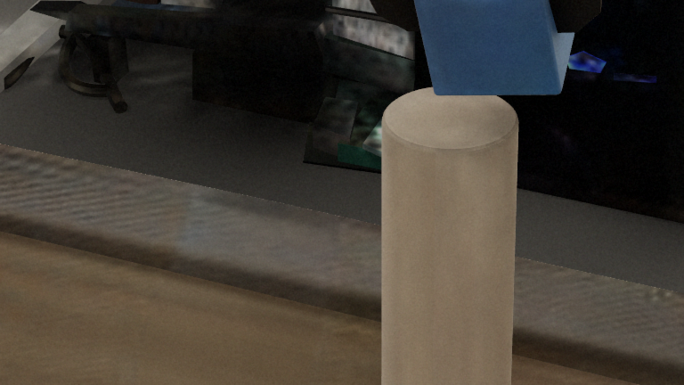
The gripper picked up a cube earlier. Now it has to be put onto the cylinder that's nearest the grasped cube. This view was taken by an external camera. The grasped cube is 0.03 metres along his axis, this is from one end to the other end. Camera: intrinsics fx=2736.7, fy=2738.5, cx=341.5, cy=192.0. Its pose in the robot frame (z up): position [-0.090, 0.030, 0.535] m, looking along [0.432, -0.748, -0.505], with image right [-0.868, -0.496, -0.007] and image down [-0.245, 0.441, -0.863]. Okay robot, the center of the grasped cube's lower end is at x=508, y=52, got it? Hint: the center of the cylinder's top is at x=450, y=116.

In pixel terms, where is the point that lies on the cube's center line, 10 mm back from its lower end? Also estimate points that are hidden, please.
x=501, y=15

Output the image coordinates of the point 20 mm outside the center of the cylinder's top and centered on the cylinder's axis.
x=451, y=33

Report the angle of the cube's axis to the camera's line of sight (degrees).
51.1

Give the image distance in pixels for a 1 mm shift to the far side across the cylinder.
2.2

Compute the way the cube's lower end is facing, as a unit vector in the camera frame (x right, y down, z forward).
[0.19, 0.73, 0.66]

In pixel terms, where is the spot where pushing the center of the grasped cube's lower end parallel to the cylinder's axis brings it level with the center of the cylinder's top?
x=505, y=136

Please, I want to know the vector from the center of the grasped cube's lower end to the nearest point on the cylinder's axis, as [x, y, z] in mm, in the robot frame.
[14.6, -2.1, 0.0]

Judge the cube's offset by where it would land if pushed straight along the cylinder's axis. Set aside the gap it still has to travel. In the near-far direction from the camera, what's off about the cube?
It's too near the camera.

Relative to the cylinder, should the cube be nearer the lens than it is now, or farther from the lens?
Farther

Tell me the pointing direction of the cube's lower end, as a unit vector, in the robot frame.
[-0.06, -0.26, -0.96]

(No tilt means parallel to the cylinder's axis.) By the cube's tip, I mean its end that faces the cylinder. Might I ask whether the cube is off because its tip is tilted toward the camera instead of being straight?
No

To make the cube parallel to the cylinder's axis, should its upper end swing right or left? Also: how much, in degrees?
9.8° right

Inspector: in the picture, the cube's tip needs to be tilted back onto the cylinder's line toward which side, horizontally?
Left

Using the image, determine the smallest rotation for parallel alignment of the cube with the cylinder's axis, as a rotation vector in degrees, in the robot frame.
[15, -3, 0]

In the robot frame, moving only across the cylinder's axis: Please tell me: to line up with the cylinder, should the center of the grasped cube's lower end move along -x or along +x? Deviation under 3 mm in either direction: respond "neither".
+x

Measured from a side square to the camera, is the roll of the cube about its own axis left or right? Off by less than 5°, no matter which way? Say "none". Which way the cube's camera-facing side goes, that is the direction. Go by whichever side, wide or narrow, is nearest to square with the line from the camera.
left
